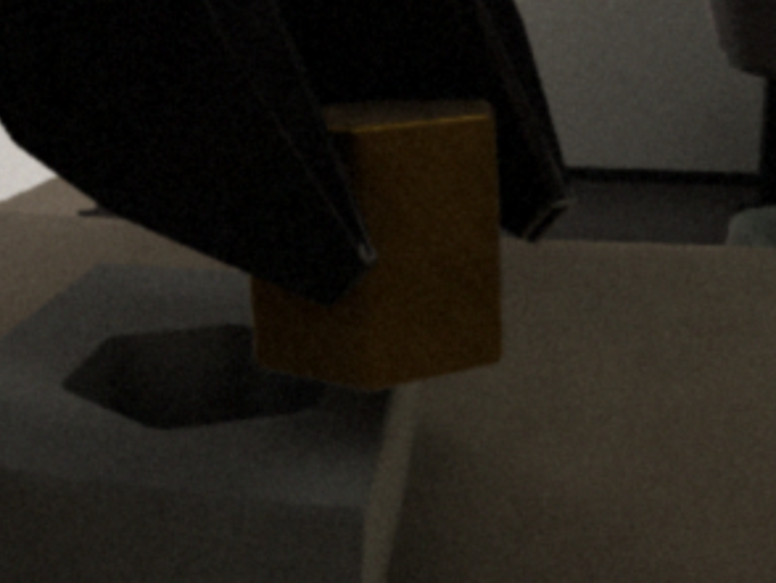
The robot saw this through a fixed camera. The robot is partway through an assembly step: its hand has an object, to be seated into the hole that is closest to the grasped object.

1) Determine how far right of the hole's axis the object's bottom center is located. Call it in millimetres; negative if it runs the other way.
15.7
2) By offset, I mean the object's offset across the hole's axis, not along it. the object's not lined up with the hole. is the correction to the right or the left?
to the left
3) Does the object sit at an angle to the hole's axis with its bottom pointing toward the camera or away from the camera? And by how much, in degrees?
Toward, 3°
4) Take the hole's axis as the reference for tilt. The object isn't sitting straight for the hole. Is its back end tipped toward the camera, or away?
Away
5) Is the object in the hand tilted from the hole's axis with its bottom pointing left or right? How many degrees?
Right, 4°
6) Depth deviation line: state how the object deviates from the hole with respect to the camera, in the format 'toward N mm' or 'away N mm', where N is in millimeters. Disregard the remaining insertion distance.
toward 3.5 mm
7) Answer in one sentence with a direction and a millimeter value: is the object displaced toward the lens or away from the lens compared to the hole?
It is displaced 3.5 mm toward the lens.
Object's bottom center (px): (384, 347)
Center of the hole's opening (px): (202, 370)
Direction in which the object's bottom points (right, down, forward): [0.07, 0.99, 0.12]
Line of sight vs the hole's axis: 68°
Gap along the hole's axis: 3.4 mm
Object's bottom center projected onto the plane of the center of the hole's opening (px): (383, 384)
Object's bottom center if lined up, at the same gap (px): (200, 334)
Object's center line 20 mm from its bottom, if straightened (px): (387, 111)
